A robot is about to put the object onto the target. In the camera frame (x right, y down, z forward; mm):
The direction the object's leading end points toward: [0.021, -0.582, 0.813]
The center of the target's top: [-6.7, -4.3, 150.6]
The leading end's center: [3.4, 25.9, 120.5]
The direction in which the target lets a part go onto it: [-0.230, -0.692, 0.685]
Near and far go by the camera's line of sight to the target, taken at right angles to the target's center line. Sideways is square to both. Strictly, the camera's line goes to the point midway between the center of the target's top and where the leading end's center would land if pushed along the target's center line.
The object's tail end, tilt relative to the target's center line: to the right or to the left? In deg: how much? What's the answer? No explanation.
left, 12°

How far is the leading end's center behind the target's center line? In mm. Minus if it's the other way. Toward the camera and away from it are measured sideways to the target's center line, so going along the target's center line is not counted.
-0.1

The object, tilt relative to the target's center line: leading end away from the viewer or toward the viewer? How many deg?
away, 12°
